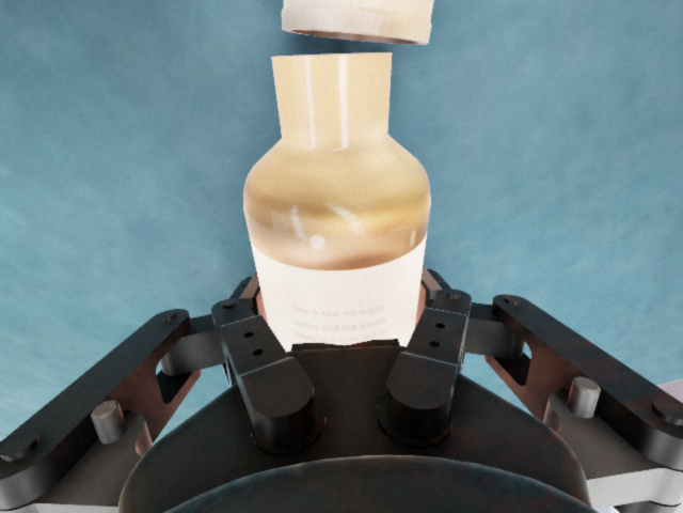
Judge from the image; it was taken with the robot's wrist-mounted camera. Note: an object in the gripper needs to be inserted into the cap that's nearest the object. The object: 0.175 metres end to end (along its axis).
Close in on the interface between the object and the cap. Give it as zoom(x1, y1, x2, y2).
zoom(90, 0, 500, 410)
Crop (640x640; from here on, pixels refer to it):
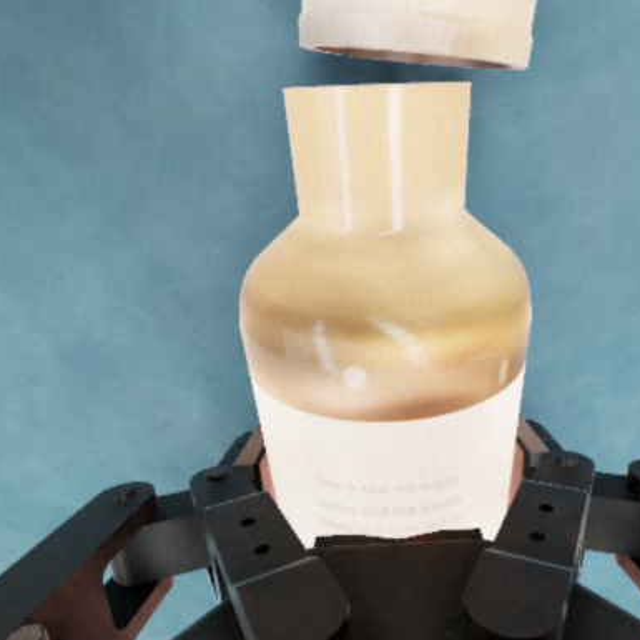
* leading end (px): (377, 85)
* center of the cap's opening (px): (413, 58)
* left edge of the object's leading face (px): (284, 87)
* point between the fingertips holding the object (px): (390, 439)
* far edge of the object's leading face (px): (379, 83)
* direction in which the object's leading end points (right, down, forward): [-0.03, -0.83, -0.56]
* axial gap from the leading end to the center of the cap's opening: 4.6 mm
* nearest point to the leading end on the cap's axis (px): (411, 88)
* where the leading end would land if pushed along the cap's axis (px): (378, 54)
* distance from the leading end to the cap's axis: 7.1 mm
